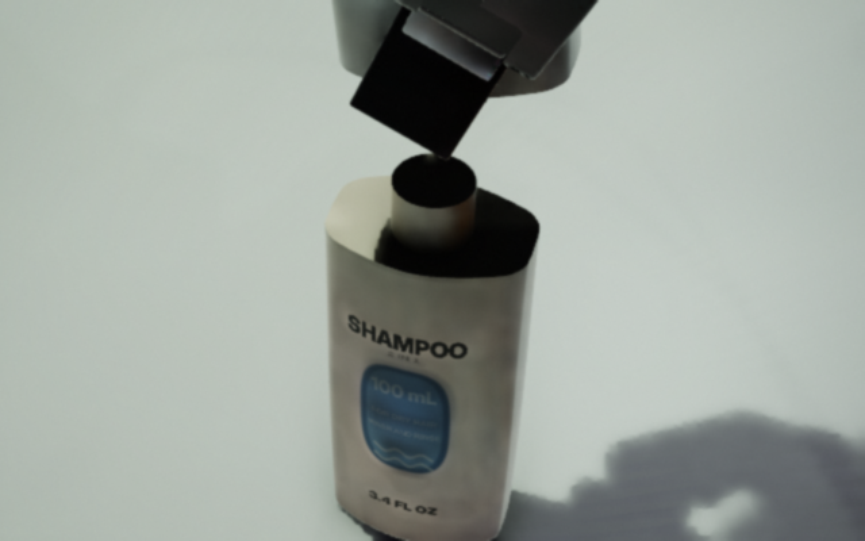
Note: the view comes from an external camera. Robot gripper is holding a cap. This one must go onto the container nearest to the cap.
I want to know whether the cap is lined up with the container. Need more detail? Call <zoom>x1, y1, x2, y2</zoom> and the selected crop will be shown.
<zoom>330, 0, 660, 330</zoom>
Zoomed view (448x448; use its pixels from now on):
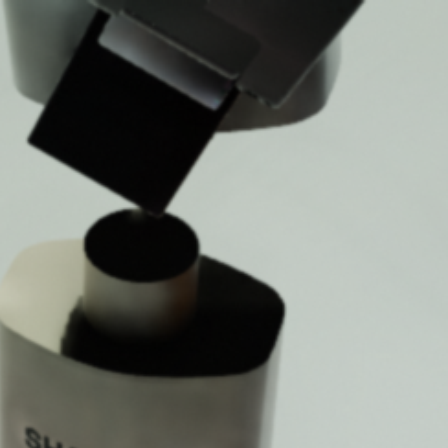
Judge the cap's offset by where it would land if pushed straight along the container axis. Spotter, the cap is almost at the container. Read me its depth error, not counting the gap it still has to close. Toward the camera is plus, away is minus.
+3 mm
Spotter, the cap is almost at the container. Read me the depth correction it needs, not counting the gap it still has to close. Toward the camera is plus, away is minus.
-3 mm
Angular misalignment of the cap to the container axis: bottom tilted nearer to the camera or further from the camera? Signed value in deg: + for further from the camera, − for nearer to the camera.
-1
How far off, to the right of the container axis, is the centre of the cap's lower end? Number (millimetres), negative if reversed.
4
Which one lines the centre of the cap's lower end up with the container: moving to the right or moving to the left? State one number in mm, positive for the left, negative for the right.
4
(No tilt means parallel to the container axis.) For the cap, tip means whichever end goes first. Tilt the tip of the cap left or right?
Left
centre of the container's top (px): x=141, y=244
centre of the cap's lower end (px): x=176, y=68
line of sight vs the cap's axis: 56°
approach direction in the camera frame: [-0.02, 0.72, 0.69]
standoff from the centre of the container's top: 35 mm
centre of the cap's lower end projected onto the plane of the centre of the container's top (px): x=167, y=258
